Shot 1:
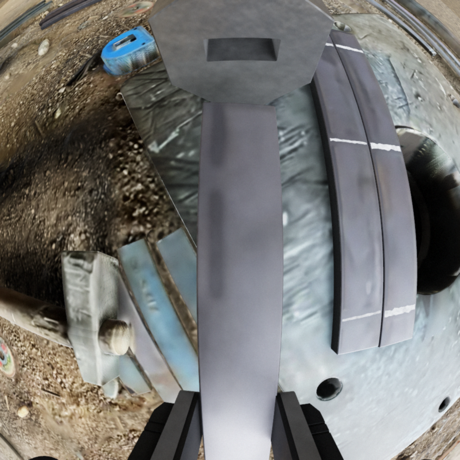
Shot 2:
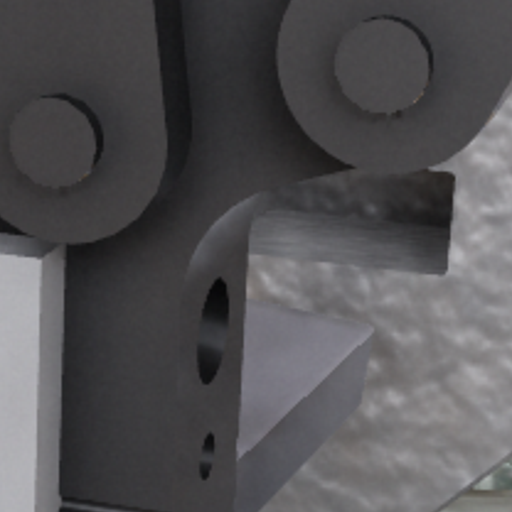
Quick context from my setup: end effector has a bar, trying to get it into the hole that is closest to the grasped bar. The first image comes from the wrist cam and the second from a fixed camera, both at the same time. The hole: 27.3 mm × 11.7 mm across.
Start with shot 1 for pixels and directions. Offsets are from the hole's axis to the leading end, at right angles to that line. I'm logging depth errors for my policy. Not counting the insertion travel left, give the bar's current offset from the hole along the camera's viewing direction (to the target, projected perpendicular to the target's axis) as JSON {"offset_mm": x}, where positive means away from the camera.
{"offset_mm": 10}

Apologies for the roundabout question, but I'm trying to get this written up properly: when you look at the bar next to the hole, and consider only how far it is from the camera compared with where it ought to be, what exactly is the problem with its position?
It's too far from the camera

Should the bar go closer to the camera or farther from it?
Closer

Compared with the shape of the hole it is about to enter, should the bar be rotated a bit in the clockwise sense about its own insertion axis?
No

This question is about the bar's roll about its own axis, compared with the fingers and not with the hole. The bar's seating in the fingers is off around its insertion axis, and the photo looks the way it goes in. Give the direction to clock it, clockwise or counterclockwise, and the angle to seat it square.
counterclockwise, 5.7°

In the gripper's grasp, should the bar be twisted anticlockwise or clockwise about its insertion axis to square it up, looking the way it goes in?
Anticlockwise

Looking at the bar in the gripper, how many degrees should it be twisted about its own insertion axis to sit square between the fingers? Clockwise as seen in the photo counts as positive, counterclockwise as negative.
-5.7°

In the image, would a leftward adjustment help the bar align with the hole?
No

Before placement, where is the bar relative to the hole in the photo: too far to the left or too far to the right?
It's too far to the left.

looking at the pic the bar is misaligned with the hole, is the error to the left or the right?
to the left
